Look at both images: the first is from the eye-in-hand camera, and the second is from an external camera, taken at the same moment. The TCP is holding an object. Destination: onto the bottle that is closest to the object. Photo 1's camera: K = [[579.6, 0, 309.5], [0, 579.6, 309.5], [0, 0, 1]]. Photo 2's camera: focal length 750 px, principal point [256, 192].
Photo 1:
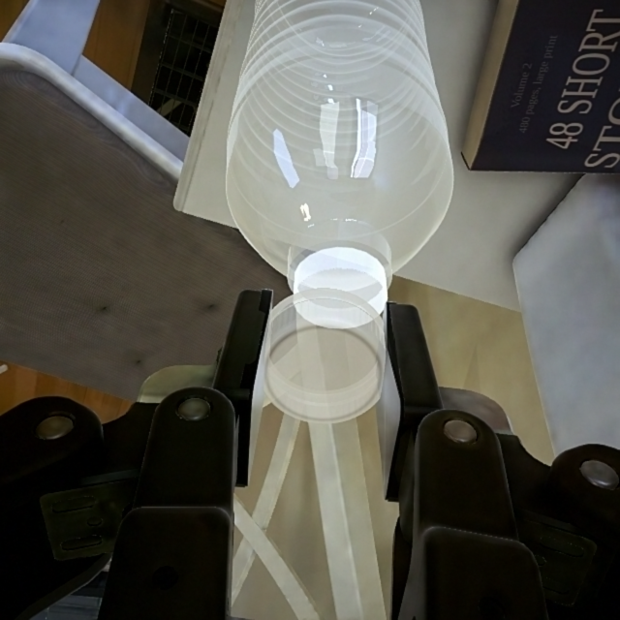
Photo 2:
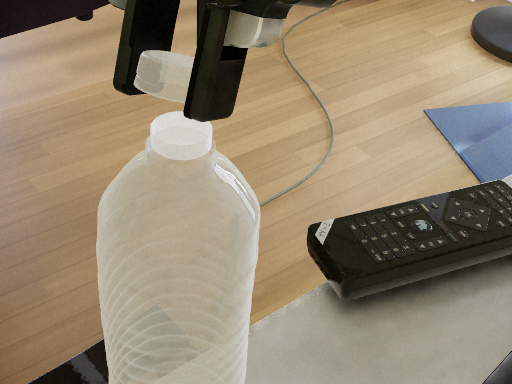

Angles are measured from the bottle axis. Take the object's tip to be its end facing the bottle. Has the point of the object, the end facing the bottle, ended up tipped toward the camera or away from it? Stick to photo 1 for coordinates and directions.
Away from it
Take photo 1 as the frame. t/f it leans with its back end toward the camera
true
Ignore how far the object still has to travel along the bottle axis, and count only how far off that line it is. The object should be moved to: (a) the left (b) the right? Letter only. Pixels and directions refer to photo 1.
b
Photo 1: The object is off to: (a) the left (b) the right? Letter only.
a
